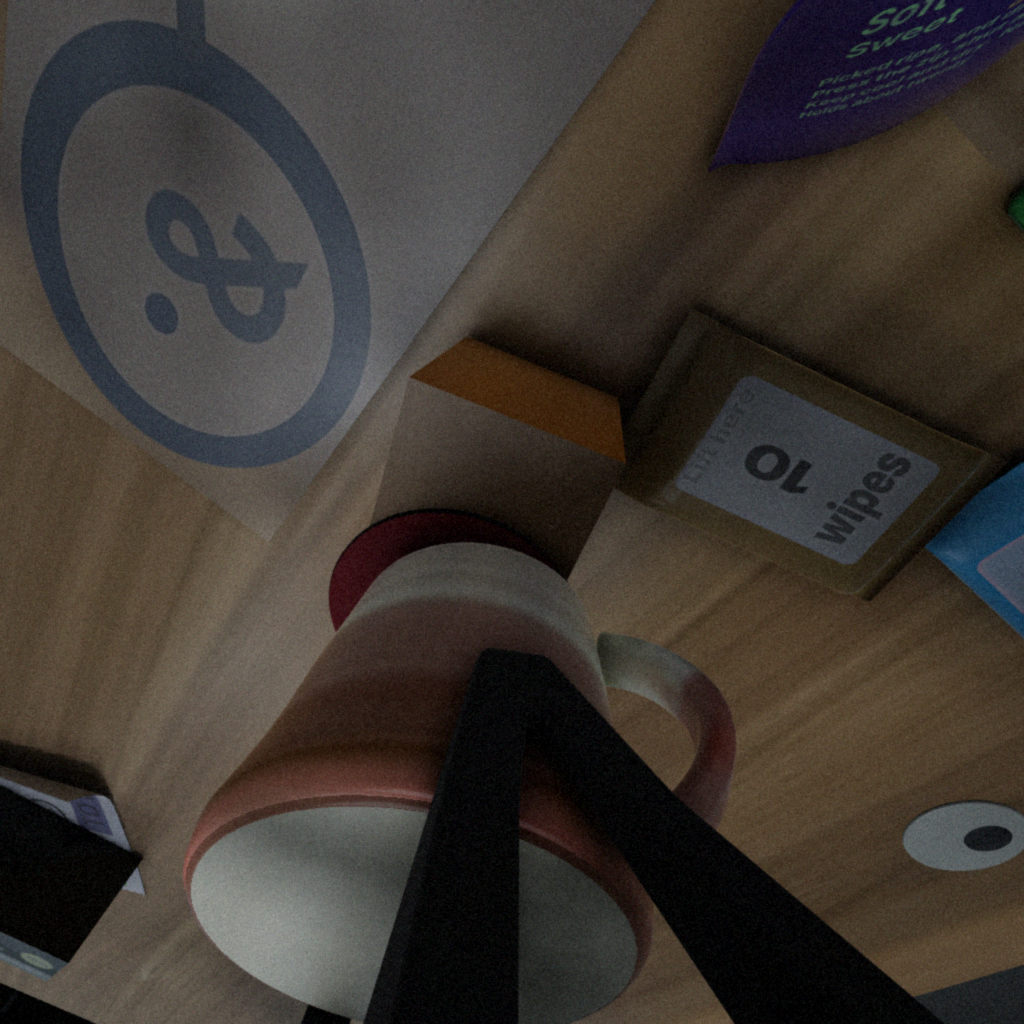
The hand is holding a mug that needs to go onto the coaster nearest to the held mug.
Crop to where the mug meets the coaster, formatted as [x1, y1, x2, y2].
[290, 340, 820, 870]
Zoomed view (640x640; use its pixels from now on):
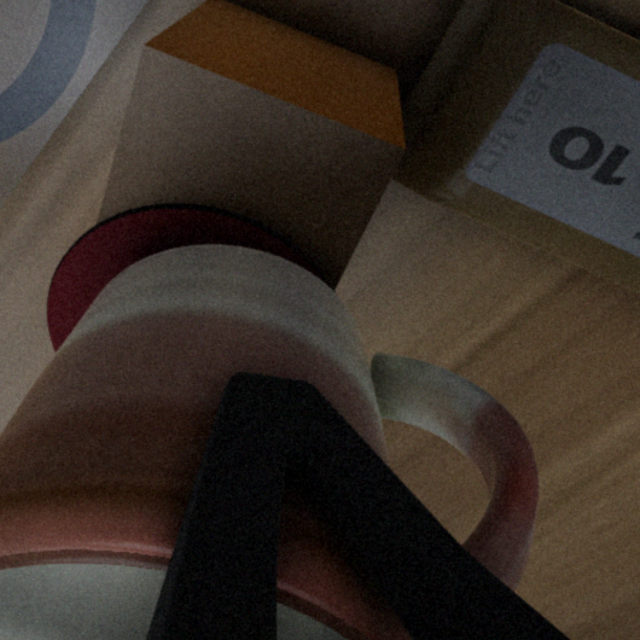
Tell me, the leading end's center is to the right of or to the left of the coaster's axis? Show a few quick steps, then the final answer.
Leading end at (224, 360), coaster at (194, 344)
Gap along the axis ≈ 13.5 mm
Pushed straight on, it lands at (233, 328)
Its miss has a component of 32.6 px to the right
Scale that way ≈ 3.44 px/mm
Offset = 32.6 / 3.44 = 9.5 mm
Answer: Right
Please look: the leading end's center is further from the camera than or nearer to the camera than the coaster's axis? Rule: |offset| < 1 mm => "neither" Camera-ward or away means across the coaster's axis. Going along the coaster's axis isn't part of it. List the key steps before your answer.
Leading end at (224, 360), coaster at (194, 344)
Gap along the axis ≈ 13.5 mm
Pushed straight on, it lands at (233, 328)
Its miss has a component of 27.0 px nearer to the camera
Scale that way ≈ 2.68 px/mm
Offset = 27.0 / 2.68 = 10.1 mm
Answer: Nearer
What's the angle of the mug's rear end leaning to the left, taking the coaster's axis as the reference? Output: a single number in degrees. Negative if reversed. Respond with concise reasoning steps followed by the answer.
Leading end at (224, 360)
20 mm back along its center line: (212, 417)
If it were straight, that would be at (208, 415)
The difference has a component of 4.3 px to the right
At about 4.18 px/mm, that's 4.3 / 4.18 = 1.0 mm
Its rear end leans asin(1.0 / 20) = 3° that way, so its leading end points to the left
Answer: -3
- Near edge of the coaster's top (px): (234, 215)
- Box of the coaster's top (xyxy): [46, 206, 350, 455]
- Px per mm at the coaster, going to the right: 3.4
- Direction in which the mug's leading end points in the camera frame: [0.08, -0.47, 0.88]
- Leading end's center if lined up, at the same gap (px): (182, 376)
